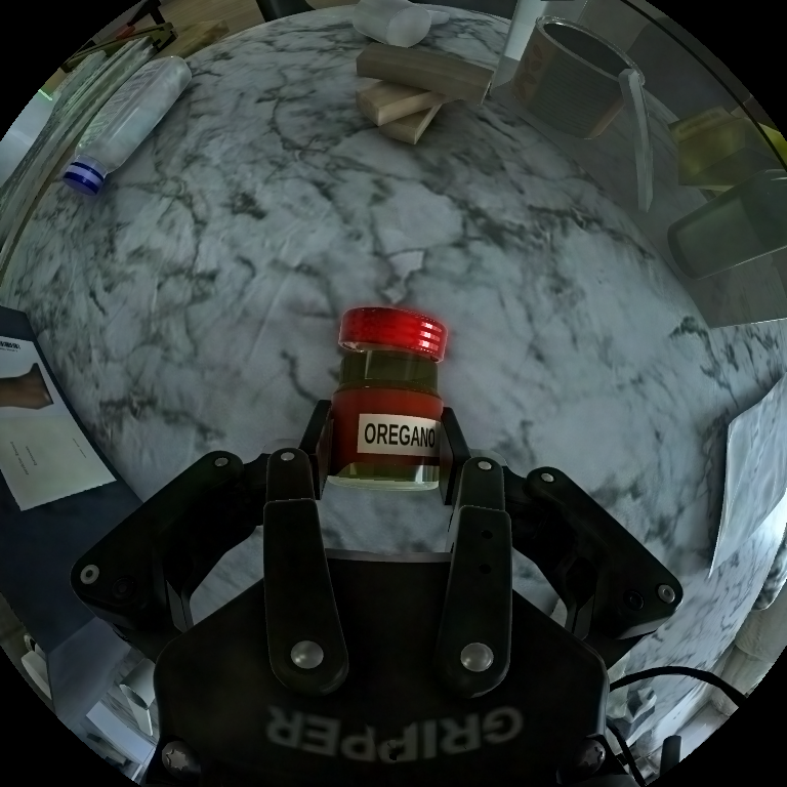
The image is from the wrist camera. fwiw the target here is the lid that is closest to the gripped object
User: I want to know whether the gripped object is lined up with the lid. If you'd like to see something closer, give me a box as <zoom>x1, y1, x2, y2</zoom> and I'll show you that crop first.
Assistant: <zoom>270, 290, 520, 540</zoom>
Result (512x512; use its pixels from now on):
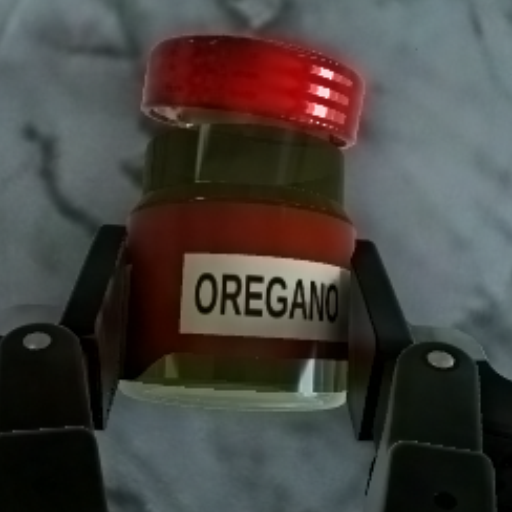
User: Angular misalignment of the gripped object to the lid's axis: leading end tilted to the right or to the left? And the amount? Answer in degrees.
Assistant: Left, 6°
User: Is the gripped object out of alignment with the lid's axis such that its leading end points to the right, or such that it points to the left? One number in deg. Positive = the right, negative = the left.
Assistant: -6
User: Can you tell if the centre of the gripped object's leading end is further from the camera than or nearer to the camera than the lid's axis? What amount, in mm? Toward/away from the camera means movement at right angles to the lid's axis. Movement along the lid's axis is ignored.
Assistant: Hard to tell from this view: somewhere between 10 mm nearer and 4 mm further. I'd look again from closer, or from another side.
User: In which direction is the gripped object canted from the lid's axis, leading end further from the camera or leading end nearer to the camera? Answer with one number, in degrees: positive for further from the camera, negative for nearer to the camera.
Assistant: 13
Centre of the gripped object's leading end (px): [245, 157]
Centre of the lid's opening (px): [247, 128]
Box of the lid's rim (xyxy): [148, 106, 347, 147]
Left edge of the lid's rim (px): [148, 113]
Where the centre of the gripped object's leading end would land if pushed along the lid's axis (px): [249, 129]
